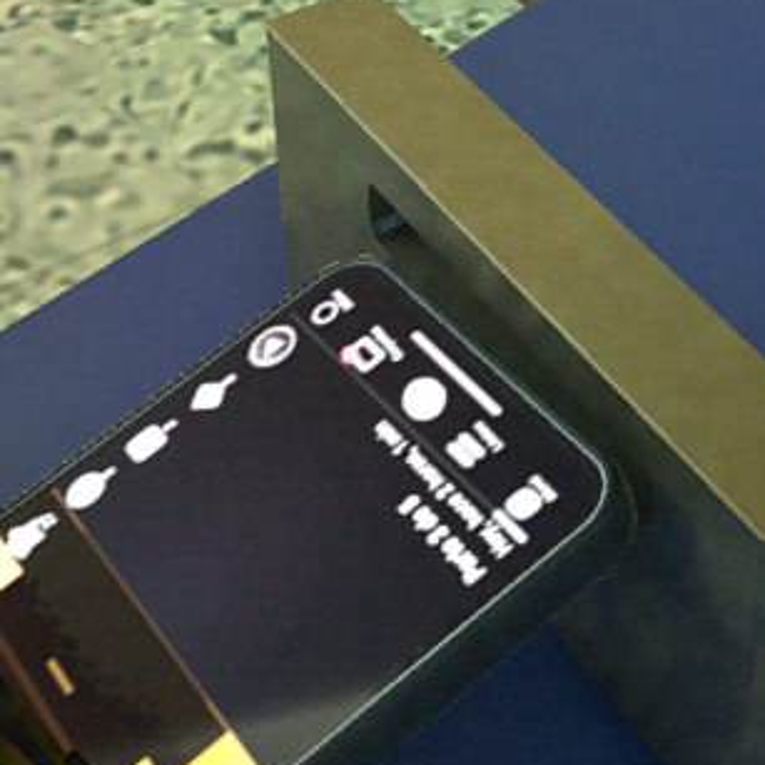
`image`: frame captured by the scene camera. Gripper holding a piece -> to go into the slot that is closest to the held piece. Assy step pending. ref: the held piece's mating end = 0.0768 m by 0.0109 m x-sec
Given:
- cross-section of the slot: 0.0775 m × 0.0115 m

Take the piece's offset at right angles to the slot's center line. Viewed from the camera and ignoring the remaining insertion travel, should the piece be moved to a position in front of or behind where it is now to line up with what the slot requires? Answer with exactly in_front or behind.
behind
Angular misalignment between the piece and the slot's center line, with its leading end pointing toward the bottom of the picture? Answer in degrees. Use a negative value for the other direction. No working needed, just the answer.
-13
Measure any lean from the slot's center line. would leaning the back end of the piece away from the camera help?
no
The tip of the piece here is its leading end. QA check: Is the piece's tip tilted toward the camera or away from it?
The tip is tilted 12° toward the camera.
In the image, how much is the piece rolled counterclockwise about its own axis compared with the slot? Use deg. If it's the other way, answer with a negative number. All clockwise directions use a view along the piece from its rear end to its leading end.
8
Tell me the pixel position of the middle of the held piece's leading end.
(507, 369)
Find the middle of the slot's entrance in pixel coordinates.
(499, 347)
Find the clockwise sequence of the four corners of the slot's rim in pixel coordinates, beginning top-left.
(367, 179), (655, 484), (651, 539), (370, 233)
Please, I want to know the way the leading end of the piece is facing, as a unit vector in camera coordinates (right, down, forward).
[0.76, -0.58, 0.29]
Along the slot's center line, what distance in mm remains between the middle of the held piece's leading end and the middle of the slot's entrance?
2.0 mm
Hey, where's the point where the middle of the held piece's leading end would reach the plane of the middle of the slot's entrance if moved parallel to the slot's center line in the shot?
(518, 364)
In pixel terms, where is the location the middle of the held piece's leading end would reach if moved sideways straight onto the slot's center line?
(488, 352)
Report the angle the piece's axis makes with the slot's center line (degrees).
18°
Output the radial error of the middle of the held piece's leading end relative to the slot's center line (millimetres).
5.2 mm
